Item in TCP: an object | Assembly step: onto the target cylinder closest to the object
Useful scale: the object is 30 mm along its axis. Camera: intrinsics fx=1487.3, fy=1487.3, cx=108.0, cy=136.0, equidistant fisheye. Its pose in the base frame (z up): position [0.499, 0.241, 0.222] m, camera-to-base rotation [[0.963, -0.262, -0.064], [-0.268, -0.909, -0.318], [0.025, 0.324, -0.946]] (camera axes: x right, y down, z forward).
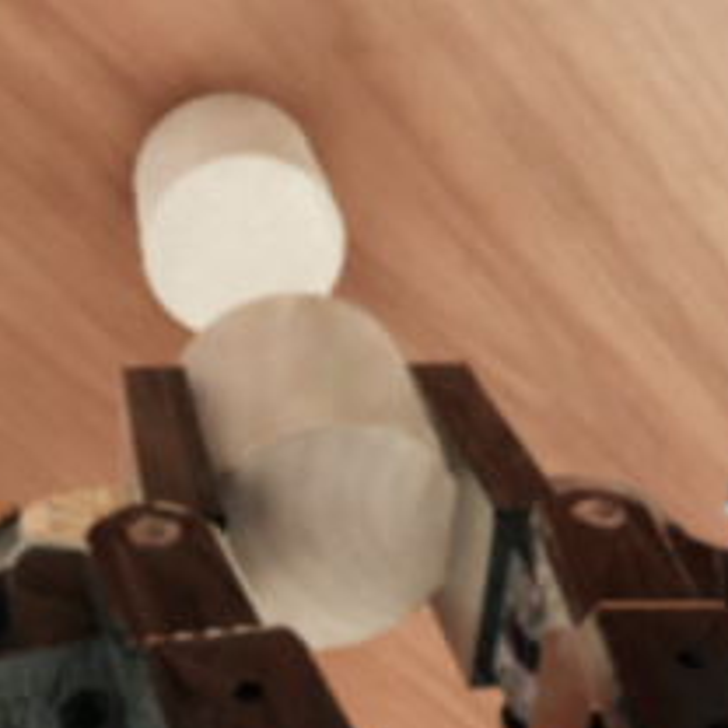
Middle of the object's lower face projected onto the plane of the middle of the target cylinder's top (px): (250, 269)

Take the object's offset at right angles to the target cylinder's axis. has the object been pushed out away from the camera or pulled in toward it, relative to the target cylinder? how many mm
pushed out away from the camera, 3 mm

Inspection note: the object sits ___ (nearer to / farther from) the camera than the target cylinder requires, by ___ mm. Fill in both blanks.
Farther from, 3 mm
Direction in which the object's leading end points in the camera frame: [-0.05, -0.32, 0.94]

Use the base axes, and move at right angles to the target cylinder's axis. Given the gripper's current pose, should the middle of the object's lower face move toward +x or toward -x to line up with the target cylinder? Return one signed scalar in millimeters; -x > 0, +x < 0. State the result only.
0

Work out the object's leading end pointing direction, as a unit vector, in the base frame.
[-0.02, 0.01, -1.00]
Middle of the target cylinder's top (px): (245, 250)
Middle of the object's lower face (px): (286, 399)

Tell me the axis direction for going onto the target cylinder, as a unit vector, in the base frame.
[0.00, 0.00, -1.00]

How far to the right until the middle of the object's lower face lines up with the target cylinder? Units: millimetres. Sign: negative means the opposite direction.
0

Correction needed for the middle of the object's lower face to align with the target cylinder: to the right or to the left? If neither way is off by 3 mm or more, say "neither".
neither

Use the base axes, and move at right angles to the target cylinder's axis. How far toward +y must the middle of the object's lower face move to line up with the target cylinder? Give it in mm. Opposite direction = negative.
3
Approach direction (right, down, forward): [-0.03, -0.32, 0.95]
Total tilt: 1°
